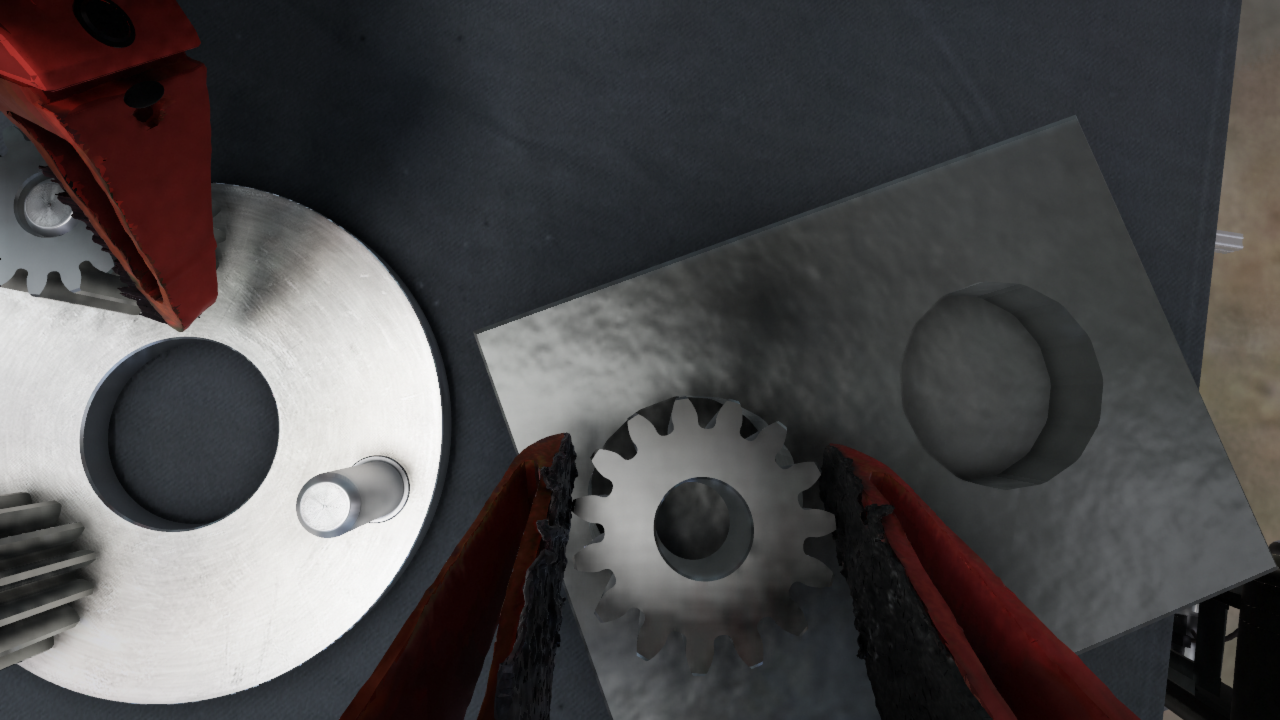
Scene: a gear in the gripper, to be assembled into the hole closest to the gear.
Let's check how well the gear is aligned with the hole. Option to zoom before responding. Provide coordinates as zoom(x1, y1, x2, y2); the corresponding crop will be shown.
zoom(410, 240, 890, 720)
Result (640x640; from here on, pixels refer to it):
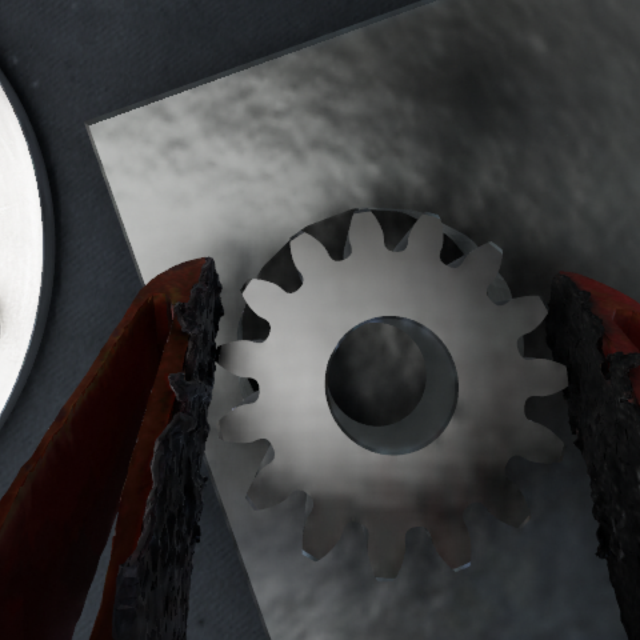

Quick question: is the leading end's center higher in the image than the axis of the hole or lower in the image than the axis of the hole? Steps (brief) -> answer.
Leading end at [376, 373], hole at [380, 351]
Gap along the axis ≈ 7.4 mm
Pushed straight in, it lands at [370, 363]
Its miss has a component of 12.6 px down in the image
Scale that way ≈ 6.3 px/mm
Offset = 12.6 / 6.3 = 2.0 mm
=> Lower

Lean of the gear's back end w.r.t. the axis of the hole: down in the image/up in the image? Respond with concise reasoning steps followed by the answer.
Leading end at [376, 373]
20 mm back along its center line: [387, 381]
If it were straight, that would be at [397, 406]
The difference has a component of 24.9 px up in the image
At about 8.22 px/mm, that's 24.9 / 8.22 = 3.0 mm
Its back end leans asin(3.0 / 20) = 9° that way, so its leading end points down in the image
=> Up

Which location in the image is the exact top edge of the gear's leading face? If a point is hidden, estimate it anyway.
[373, 234]

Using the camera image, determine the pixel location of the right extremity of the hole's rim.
[524, 350]
